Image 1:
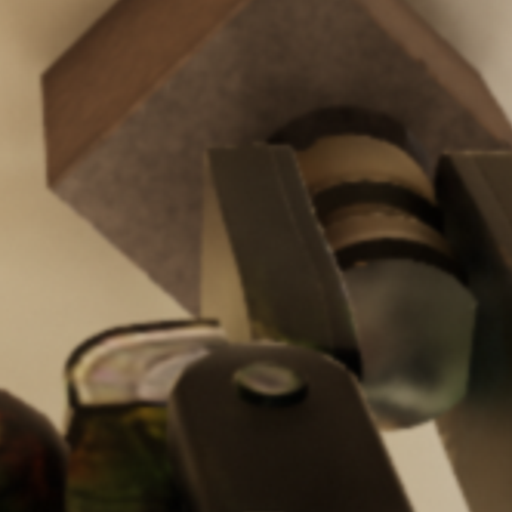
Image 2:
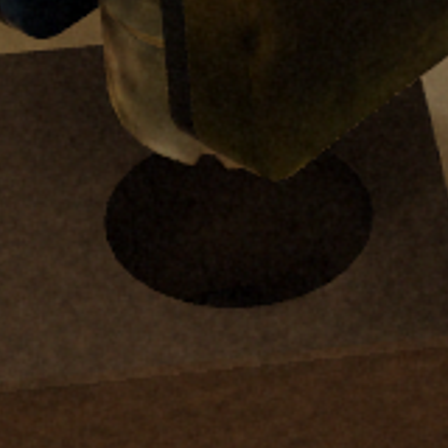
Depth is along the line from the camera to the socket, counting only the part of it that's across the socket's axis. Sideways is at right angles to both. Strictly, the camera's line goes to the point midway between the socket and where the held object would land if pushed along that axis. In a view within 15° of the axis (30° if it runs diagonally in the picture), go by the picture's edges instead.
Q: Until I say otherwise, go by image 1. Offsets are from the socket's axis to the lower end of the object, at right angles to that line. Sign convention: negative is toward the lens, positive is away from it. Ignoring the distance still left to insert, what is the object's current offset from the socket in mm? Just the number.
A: -2.0
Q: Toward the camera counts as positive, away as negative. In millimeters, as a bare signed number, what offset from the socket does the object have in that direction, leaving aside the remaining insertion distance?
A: 2.0
